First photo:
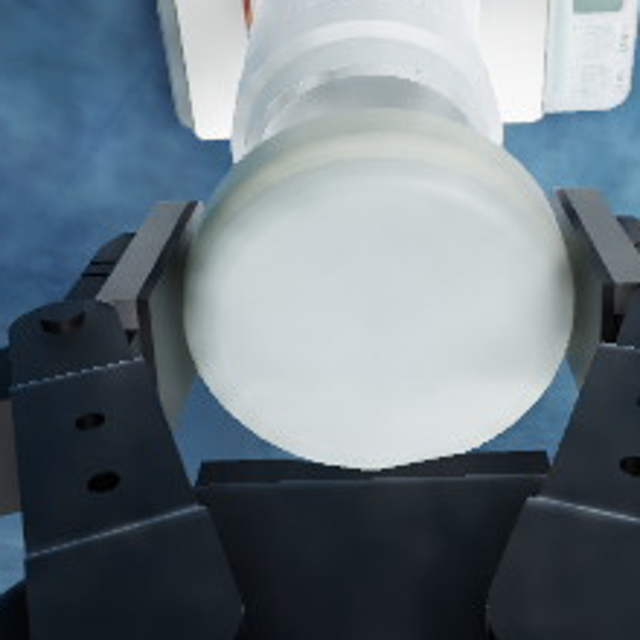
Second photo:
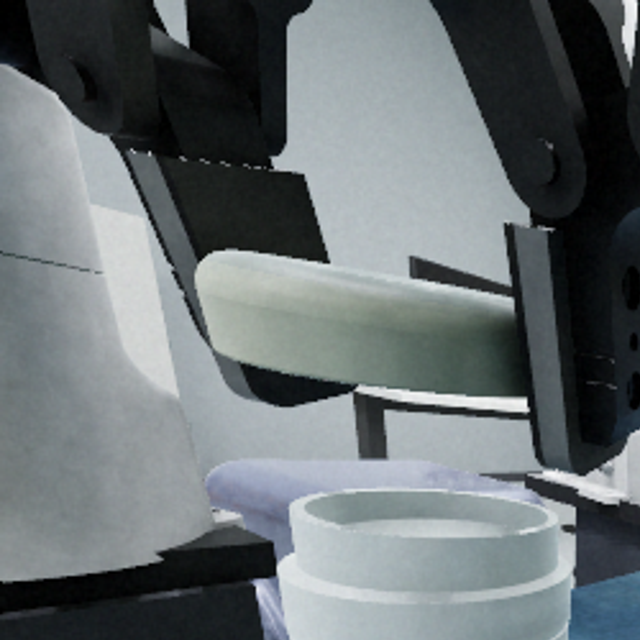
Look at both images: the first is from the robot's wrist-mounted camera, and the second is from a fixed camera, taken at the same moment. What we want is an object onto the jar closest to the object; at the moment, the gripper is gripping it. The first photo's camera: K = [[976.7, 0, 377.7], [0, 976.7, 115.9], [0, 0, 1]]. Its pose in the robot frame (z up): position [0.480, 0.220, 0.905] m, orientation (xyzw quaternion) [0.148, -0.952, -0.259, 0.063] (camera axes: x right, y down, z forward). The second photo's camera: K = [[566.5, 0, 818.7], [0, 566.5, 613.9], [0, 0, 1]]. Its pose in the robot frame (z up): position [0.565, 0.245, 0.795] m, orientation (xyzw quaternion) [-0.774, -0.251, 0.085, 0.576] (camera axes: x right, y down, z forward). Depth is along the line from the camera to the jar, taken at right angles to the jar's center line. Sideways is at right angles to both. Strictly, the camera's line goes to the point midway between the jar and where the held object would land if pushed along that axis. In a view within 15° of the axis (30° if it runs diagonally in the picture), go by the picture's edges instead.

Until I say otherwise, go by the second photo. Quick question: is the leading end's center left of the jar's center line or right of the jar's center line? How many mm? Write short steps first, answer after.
Leading end at [426, 369], jar at [438, 509]
Gap along the axis ≈ 26.2 mm
Pushed straight on, it lands at [435, 509]
Its miss has a component of 2.5 px left
Scale that way ≈ 6.02 px/mm
Offset = 2.5 / 6.02 = 0.4 mm
Answer: left, 0.4 mm
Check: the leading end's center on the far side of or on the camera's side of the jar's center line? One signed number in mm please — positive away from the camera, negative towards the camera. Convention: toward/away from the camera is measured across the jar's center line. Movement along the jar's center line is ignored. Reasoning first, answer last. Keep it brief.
The second photo: leading end at [426, 369], jar at [438, 509]
The first photo: leading end at [377, 274], jar at [369, 177]
Let g be the gap along the axis, d the offset away from the second photo's camera, and s the offset to the right in the second photo
s ≈ -0.4 mm
In the second photo it looks 25.6 mm out along the axis: 0.98 g + 0.21 d = 25.6
In the first photo it looks 0.3 mm across the axis (right is positive): 0.65 d - 0.76 s = 0.3
Solving: g = 26.1 mm, d = 0.0 mm
Answer: 0.0
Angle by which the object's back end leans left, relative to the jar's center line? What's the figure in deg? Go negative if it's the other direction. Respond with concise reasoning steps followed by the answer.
Leading end at [426, 369]
10 mm back along its center line: [420, 309]
If it were straight, that would be at [423, 309]
The difference has a component of 3.3 px left
At about 6.96 px/mm, that's 3.3 / 6.96 = 0.5 mm
Its back end leans asin(0.5 / 10) = 3° that way, so its leading end points right
Answer: 3
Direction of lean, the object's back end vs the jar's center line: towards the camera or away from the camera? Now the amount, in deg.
towards, 6°
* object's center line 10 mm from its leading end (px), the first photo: [378, 315]
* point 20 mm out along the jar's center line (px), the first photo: [374, 250]
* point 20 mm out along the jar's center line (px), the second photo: [431, 404]
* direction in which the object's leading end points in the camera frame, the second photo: [-0.17, 0.89, 0.43]
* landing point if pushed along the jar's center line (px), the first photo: [371, 175]
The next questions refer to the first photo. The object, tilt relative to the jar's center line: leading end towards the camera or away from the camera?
away
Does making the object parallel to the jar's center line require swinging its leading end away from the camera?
no
